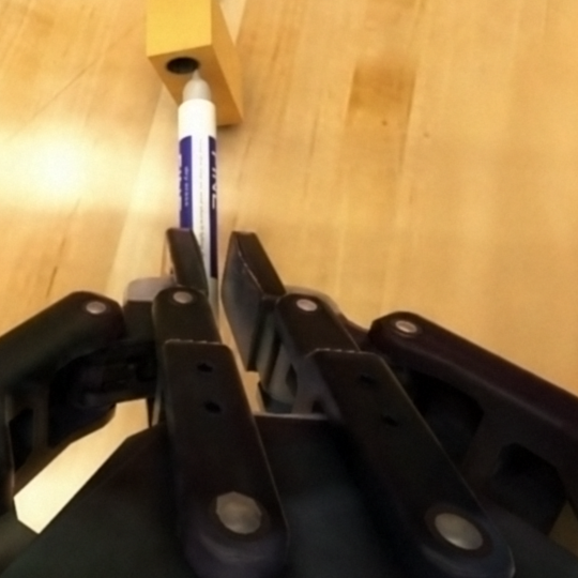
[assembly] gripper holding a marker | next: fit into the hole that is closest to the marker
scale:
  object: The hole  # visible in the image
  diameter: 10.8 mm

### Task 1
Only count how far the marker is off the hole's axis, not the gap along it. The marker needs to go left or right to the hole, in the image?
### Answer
Left

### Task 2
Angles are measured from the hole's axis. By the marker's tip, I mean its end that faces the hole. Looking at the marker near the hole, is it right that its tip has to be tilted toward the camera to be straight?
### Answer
Yes

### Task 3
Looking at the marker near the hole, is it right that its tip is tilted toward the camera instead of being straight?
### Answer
No

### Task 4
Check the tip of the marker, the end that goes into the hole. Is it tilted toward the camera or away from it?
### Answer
Away from it
